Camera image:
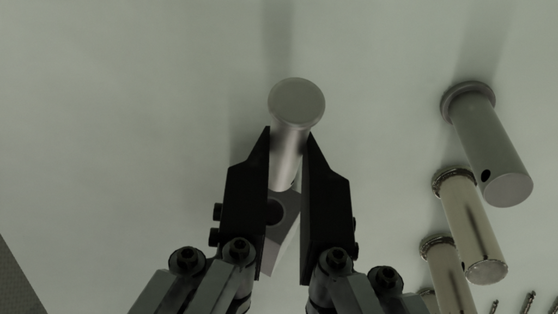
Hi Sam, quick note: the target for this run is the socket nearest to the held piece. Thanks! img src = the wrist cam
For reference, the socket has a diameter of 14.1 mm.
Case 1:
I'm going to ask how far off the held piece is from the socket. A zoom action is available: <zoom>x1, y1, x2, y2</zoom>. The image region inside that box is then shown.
<zoom>210, 70, 390, 250</zoom>
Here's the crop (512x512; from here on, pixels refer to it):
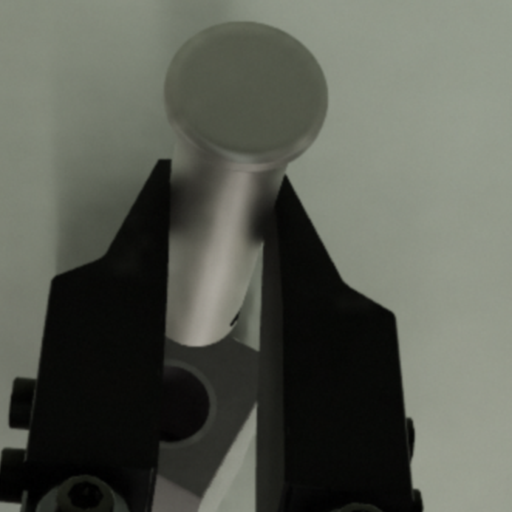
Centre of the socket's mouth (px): (168, 403)
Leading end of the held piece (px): (194, 305)
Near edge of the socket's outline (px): (159, 440)
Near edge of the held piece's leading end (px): (184, 346)
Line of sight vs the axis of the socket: 24 degrees
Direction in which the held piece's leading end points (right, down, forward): [-0.09, 0.41, 0.91]
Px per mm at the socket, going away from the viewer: 5.4
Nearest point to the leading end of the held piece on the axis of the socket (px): (191, 308)
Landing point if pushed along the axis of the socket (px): (171, 400)

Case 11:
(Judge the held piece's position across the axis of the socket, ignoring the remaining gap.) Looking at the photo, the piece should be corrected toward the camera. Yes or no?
Yes

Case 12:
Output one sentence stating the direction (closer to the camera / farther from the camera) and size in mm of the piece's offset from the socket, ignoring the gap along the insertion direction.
The piece is 0.6 mm farther from the camera.

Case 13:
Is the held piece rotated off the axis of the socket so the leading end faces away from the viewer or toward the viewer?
Away
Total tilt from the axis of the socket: 6 degrees
